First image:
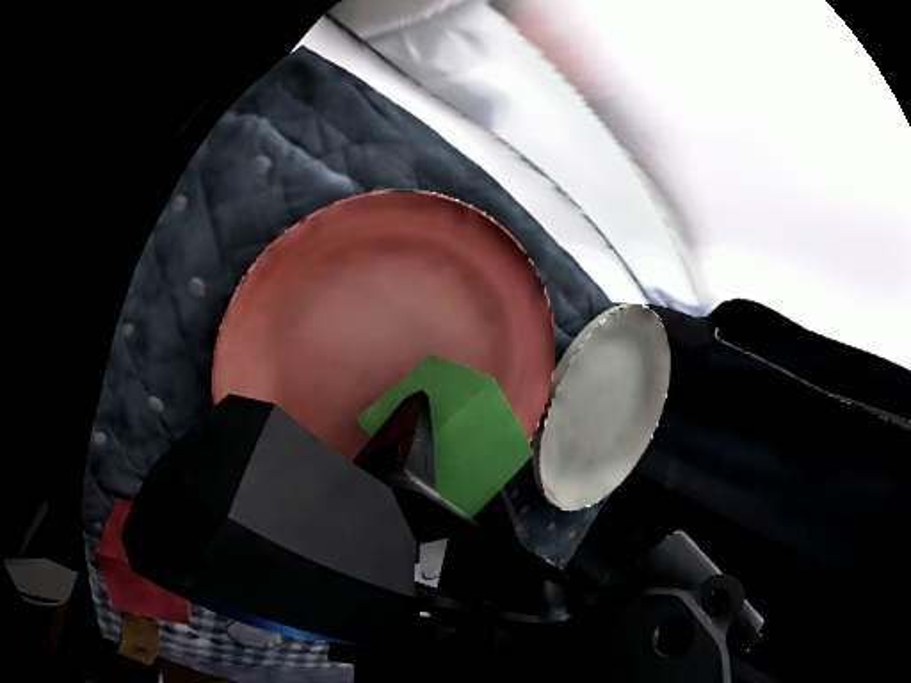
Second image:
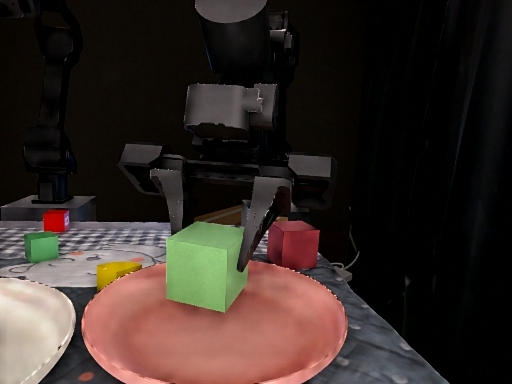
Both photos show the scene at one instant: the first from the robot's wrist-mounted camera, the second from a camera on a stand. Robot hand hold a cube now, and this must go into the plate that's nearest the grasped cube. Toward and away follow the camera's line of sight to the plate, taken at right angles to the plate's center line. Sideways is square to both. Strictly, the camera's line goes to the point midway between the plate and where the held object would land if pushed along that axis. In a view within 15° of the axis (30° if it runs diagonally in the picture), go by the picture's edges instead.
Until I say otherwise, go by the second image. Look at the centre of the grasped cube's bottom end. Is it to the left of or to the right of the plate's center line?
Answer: left
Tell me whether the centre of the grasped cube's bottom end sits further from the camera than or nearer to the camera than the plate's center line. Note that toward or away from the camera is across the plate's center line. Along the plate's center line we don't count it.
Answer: further
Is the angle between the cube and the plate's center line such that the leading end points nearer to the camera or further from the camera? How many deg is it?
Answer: further, 4°
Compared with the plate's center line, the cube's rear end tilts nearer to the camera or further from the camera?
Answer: nearer
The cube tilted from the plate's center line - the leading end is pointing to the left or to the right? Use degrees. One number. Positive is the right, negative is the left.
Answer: 0
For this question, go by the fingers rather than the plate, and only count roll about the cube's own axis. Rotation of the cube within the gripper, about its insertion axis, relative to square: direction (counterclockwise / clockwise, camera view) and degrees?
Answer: clockwise, 9°
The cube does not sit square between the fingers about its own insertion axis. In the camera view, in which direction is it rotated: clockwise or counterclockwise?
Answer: Clockwise
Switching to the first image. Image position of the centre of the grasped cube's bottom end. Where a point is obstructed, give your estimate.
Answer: (420, 419)
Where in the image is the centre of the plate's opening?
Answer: (415, 391)
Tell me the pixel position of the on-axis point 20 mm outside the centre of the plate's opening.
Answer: (433, 406)
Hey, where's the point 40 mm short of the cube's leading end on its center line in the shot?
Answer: (463, 451)
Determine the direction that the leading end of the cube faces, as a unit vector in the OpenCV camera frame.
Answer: [-0.54, -0.16, 0.83]
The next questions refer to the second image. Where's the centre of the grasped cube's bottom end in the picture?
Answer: (208, 290)
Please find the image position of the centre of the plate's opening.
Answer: (220, 299)
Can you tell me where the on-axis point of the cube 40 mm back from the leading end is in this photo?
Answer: (210, 245)
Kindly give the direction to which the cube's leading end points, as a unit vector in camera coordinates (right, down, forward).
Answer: [-0.05, 0.97, 0.22]
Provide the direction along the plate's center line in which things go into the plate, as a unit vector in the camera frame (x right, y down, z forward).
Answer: [-0.06, 0.99, 0.15]
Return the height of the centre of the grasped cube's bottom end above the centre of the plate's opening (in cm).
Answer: 0.2 cm
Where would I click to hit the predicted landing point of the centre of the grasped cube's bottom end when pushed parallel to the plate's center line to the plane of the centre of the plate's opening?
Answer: (208, 293)
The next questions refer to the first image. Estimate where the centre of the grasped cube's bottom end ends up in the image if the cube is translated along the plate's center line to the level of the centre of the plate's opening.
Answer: (418, 417)
